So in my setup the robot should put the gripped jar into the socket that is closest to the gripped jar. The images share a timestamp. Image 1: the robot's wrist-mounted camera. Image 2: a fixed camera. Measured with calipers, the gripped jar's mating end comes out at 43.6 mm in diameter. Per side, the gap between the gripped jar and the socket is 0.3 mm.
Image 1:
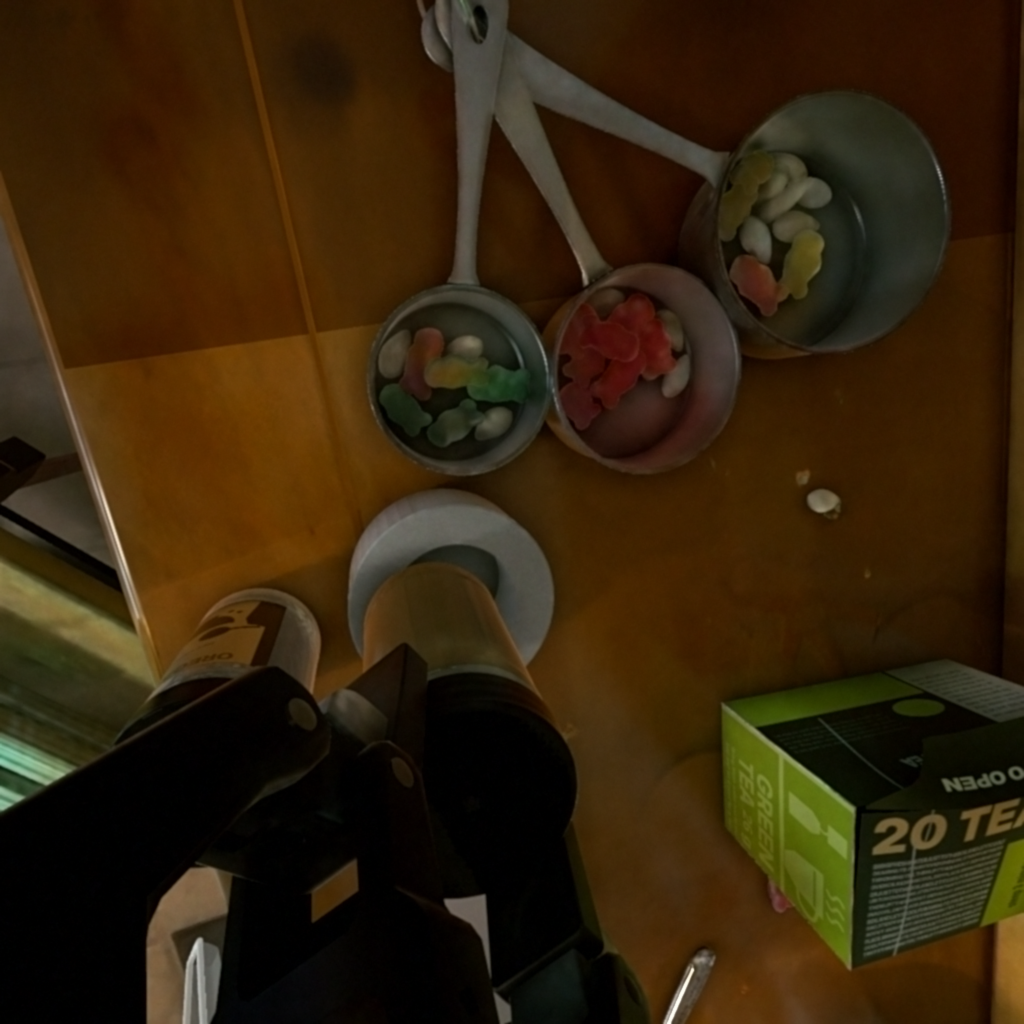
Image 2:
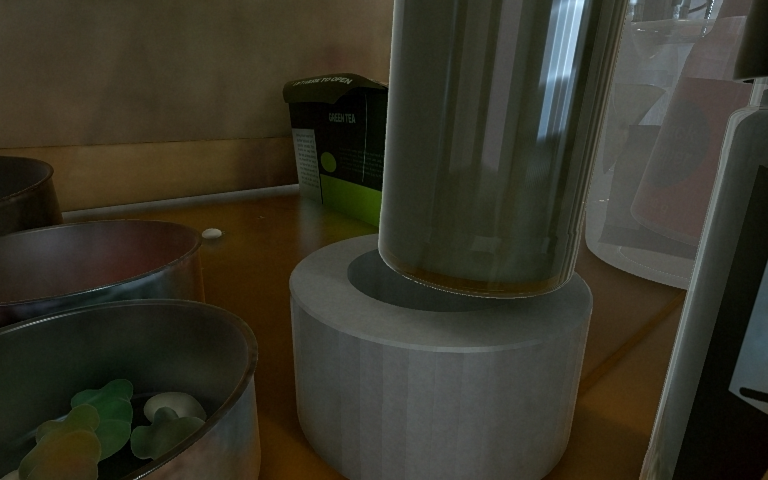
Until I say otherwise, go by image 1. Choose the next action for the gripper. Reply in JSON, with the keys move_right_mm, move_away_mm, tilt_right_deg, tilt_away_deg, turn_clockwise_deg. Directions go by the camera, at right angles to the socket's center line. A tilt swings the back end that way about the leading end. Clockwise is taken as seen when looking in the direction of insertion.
{"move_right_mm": 9.4, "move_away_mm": -0.3, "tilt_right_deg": 2, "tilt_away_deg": -2, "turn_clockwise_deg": 0}
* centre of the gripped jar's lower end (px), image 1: (431, 622)
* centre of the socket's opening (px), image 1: (455, 606)
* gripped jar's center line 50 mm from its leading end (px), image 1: (448, 700)
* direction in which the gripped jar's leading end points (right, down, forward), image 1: [-0.21, -0.23, 0.95]
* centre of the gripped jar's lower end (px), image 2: (470, 261)
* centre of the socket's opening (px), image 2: (435, 270)
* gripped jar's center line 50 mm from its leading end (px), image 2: (502, 24)
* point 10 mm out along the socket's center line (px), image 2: (437, 232)
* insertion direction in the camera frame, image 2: [-0.01, 0.95, 0.30]
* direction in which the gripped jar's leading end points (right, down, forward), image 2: [-0.06, 0.95, 0.30]
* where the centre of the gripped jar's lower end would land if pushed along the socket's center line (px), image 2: (469, 280)
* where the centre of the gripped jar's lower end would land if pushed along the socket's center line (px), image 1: (429, 617)
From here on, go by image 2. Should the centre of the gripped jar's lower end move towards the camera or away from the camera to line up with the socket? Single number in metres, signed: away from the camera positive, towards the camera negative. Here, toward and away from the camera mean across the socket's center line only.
+0.005
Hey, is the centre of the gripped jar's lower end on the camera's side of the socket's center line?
yes
